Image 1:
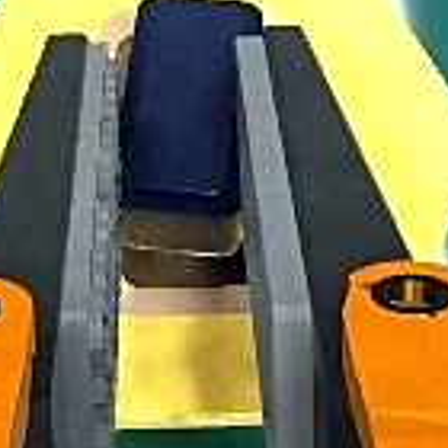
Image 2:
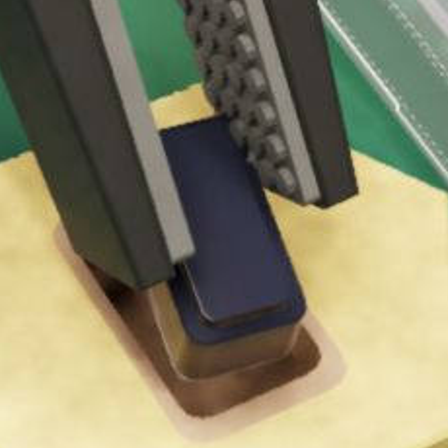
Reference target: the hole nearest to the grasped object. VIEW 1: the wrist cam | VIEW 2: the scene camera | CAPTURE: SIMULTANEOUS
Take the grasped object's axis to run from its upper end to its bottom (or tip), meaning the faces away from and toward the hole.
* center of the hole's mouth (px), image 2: (197, 299)
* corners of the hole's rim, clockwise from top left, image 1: (114, 33), (265, 27), (277, 284), (120, 289)
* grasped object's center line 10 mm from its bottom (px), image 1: (188, 104)
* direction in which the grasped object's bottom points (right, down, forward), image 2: [-0.14, 0.49, 0.86]
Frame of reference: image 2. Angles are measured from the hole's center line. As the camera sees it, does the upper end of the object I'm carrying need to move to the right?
No
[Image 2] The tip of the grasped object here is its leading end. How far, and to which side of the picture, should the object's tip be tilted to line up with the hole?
7° to the right
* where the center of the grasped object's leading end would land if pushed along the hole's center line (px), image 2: (200, 299)
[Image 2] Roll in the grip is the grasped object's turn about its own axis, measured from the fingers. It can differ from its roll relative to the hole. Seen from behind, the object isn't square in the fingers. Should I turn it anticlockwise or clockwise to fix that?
anticlockwise
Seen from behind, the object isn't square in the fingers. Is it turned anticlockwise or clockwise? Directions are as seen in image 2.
clockwise
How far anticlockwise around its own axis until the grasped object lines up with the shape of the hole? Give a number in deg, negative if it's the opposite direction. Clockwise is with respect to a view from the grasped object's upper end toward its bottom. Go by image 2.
9
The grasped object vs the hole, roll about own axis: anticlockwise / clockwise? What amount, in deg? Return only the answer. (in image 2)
clockwise, 9°
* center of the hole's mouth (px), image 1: (194, 155)
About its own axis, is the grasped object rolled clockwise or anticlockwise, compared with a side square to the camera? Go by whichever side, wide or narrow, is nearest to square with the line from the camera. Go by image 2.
anticlockwise
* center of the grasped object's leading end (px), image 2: (201, 268)
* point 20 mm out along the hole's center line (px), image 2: (199, 191)
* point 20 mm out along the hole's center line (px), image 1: (190, 119)
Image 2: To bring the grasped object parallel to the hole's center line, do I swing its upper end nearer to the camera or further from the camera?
further
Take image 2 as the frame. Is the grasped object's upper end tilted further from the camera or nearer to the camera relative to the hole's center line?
nearer
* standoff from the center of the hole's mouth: 5.9 mm
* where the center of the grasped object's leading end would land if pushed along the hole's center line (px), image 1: (191, 154)
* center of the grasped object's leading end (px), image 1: (190, 144)
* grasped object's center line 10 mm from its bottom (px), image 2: (212, 231)
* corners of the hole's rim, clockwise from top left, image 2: (68, 238), (202, 182), (330, 363), (192, 425)
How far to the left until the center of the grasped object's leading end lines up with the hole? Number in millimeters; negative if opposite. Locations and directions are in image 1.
-0.3
